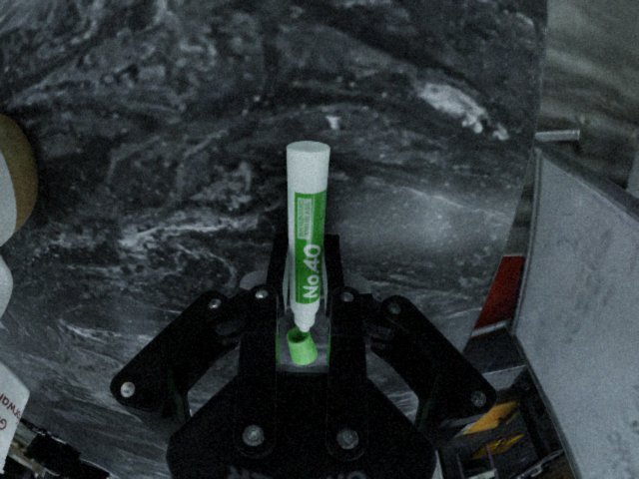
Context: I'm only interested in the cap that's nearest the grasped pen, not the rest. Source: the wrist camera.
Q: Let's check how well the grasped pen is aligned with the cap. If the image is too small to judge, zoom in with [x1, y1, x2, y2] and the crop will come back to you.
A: [260, 280, 360, 380]
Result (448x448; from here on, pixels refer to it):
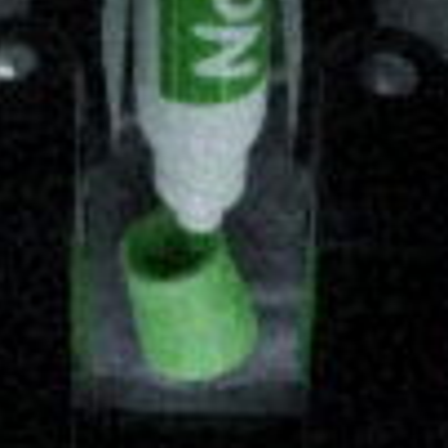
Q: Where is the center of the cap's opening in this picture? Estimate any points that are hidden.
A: [170, 242]
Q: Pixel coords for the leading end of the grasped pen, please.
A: [198, 244]
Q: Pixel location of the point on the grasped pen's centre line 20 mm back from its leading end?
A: [200, 144]
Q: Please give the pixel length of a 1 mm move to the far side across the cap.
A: 4.9
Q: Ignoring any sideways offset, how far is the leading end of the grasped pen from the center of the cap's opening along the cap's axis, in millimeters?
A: 8.3 mm
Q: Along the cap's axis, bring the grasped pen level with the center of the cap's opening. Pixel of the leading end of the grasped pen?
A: [209, 281]
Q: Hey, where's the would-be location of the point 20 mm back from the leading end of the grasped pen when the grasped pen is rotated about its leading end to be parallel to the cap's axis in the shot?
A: [169, 143]
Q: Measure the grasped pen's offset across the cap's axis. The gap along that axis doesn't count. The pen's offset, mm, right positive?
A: 3.8 mm
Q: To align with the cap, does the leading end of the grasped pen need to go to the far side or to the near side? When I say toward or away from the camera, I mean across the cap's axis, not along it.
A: far side
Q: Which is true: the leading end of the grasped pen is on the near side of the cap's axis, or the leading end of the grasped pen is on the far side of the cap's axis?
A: near side
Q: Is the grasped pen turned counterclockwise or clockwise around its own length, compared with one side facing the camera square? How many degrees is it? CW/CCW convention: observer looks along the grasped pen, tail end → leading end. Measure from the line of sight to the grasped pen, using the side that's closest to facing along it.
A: Hard to tell from this view: probably between 22° clockwise and 8° counterclockwise. I'd look again from closer, or from another side.
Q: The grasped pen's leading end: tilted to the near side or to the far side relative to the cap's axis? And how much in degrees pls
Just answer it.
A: 4° to the far side
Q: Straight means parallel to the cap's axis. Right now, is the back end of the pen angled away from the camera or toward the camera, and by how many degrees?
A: Toward the camera, 4 degrees
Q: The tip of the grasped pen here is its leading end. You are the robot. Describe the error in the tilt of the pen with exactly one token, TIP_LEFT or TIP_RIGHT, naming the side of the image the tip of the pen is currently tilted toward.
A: TIP_LEFT
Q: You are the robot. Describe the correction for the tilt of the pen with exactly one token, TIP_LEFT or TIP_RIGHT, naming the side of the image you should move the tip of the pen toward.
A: TIP_RIGHT
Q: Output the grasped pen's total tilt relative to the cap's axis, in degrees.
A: 11
